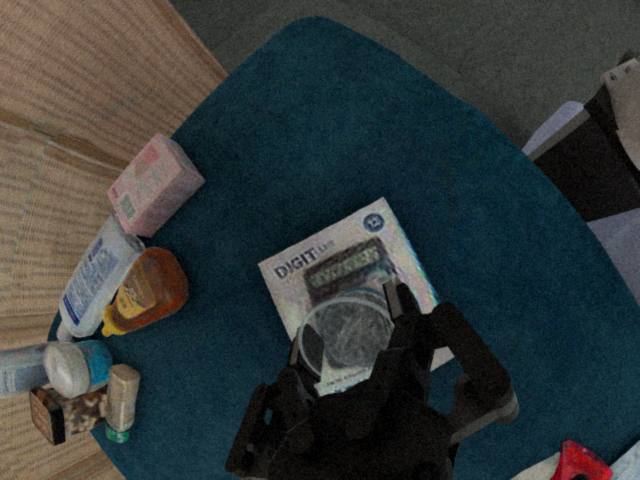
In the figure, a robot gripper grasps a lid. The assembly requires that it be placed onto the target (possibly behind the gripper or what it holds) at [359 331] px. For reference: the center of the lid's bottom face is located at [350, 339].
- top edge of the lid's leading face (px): [349, 292]
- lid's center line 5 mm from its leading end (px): [349, 344]
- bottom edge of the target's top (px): [358, 370]
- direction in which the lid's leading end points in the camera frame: [0.21, -0.20, 0.96]
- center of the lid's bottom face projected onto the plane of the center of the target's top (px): [353, 329]
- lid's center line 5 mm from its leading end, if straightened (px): [350, 341]
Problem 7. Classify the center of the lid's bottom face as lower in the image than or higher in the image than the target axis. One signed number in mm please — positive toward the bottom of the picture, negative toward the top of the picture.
-1.0
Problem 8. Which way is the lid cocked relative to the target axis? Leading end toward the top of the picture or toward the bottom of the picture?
up
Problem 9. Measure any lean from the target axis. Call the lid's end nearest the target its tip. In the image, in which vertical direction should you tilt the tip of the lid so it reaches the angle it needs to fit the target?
Down
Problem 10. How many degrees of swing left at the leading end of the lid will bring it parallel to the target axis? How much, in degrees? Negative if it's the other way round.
3
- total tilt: 18°
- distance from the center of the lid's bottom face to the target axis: 4.0 mm
